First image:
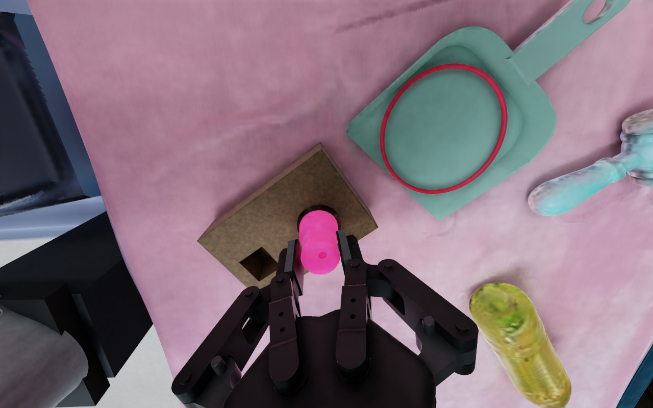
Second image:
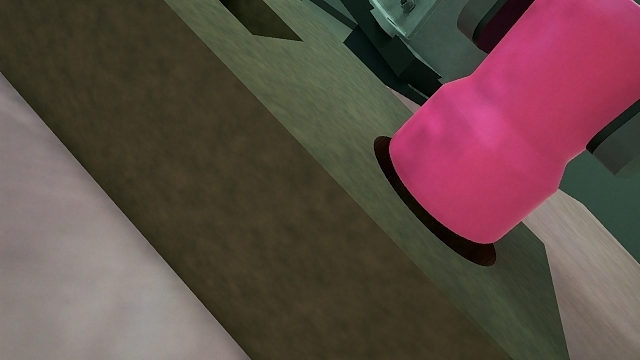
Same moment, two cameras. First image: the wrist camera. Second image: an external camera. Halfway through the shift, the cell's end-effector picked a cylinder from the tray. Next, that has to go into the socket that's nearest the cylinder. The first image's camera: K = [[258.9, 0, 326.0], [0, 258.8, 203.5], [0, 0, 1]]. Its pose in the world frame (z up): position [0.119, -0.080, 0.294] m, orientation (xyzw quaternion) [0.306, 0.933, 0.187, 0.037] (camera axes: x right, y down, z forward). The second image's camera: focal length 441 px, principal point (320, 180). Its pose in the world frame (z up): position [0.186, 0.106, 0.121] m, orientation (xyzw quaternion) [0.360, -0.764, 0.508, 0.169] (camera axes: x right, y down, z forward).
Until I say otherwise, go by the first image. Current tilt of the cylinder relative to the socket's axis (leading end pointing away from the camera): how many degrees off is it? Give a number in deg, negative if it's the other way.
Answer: -5
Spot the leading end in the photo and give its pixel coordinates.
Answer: (318, 226)
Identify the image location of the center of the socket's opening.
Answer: (319, 225)
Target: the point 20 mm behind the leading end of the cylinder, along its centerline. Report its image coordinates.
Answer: (319, 239)
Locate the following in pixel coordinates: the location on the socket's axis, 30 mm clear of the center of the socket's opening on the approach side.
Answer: (319, 242)
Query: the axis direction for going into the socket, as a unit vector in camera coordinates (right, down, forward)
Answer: [-0.04, -0.37, 0.93]
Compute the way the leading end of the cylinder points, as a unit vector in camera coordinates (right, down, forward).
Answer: [-0.06, -0.45, 0.89]
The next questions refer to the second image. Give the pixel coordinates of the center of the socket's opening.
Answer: (435, 196)
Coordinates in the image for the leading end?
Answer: (440, 189)
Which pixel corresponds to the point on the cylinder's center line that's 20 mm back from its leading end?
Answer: (506, 127)
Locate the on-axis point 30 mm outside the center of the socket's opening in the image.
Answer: (543, 102)
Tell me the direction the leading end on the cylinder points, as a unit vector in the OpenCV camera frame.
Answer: [-0.57, 0.66, 0.49]
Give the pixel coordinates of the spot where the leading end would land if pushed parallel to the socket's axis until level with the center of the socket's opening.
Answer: (434, 194)
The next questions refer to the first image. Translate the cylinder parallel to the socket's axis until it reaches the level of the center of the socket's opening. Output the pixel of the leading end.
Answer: (318, 225)
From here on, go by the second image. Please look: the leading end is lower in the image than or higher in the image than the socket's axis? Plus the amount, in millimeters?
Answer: 0 mm
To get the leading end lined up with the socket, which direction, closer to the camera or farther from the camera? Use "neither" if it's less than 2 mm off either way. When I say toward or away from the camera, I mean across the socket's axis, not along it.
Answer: neither
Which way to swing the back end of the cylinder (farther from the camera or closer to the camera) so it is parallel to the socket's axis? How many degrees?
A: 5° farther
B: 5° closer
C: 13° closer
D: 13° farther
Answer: A
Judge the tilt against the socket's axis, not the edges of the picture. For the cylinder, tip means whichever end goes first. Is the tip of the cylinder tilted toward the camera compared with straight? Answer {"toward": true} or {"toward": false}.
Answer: {"toward": false}
